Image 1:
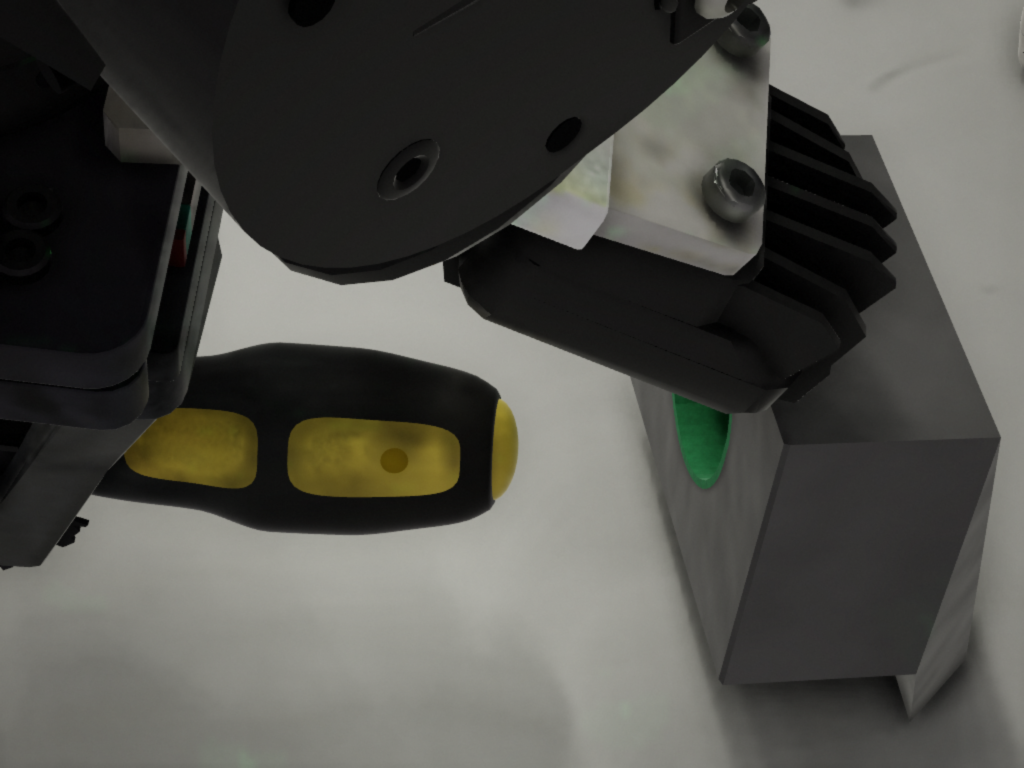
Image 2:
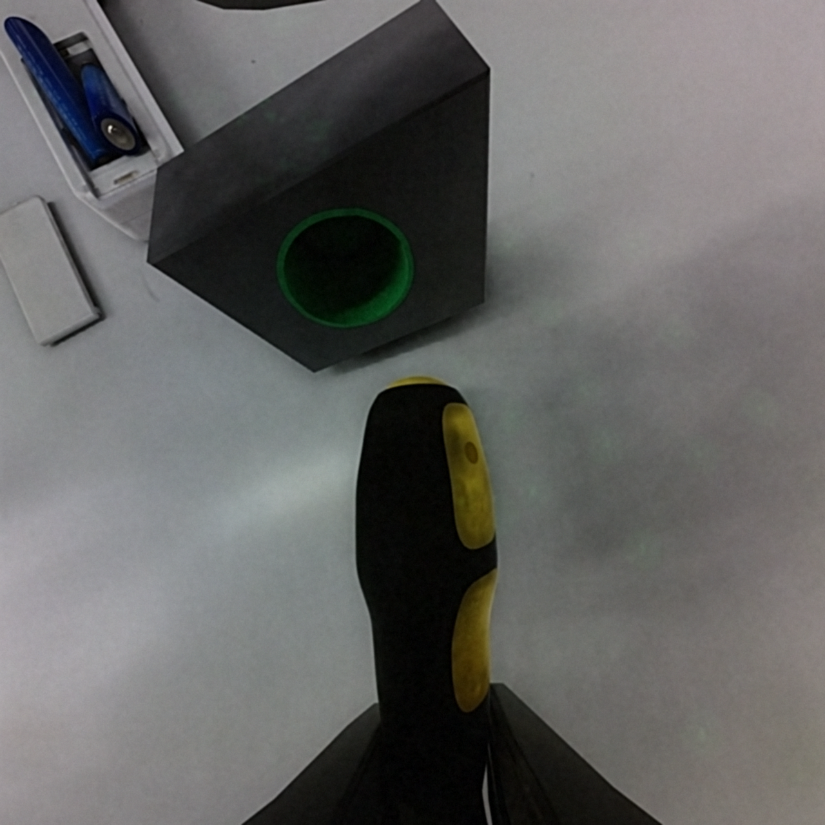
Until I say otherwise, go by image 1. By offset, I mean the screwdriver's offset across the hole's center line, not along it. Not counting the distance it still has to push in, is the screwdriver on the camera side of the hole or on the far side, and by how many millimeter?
On the camera side, 1 mm.

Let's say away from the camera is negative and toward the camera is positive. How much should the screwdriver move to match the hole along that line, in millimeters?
-1 mm

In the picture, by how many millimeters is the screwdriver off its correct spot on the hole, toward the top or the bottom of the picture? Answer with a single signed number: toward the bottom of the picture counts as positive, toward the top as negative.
+9 mm

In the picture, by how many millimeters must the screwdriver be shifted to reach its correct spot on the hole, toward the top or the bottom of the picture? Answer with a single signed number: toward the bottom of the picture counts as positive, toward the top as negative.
-9 mm

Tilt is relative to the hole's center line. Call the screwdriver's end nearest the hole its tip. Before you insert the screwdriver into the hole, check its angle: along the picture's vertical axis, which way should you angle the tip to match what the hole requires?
Up

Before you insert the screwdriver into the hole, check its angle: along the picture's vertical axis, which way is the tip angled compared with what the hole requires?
Down

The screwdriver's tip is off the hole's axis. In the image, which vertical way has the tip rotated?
Down

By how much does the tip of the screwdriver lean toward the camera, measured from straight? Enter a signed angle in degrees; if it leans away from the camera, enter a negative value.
16°

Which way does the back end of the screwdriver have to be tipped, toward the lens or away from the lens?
Toward the lens

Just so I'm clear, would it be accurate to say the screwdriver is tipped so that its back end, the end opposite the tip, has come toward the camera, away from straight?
No
